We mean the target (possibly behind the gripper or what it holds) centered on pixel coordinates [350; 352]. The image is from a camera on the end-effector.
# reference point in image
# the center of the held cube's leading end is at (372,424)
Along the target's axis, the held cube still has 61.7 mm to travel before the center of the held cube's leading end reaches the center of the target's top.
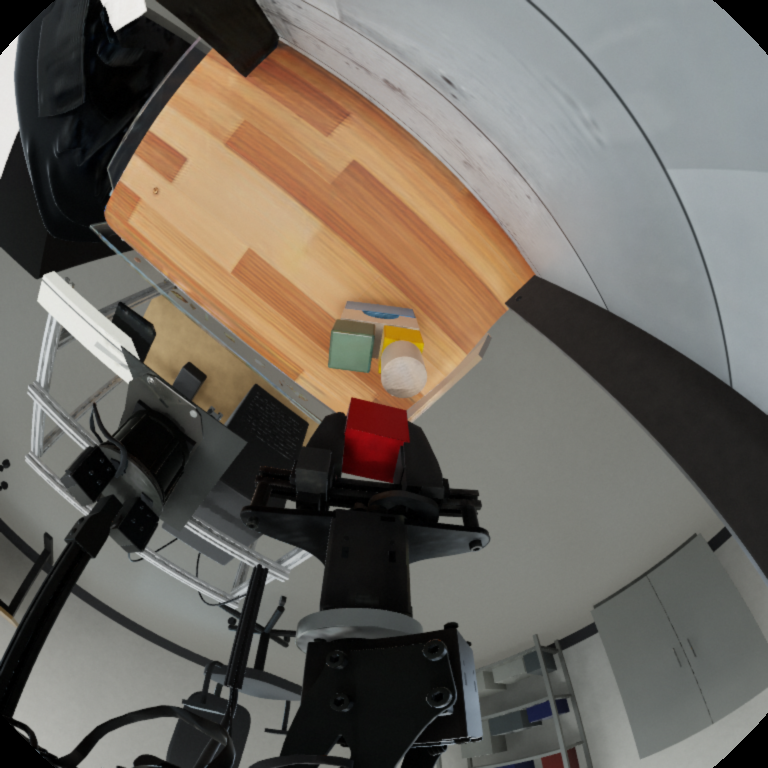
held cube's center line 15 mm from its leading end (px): (371,440)
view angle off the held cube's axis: 34°
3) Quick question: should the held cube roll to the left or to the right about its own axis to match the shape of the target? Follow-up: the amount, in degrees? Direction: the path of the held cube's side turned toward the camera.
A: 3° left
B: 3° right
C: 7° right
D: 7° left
D
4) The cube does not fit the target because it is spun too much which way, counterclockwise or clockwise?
clockwise
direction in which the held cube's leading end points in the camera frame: [0.00, -0.46, 0.89]
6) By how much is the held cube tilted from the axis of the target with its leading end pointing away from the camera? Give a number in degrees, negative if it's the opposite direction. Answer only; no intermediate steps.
0
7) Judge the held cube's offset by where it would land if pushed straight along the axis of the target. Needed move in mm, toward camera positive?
16 mm
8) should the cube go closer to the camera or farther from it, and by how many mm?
closer to the camera, 16 mm
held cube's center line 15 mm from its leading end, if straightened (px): (372,440)
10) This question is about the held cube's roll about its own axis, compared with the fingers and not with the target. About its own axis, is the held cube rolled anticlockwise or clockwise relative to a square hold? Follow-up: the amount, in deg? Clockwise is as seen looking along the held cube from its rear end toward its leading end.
7° clockwise
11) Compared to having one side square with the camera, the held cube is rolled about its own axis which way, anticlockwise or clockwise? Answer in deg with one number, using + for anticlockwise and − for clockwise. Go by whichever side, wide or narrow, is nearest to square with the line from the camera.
-12
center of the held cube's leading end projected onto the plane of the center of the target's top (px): (374,376)
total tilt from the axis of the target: 1°
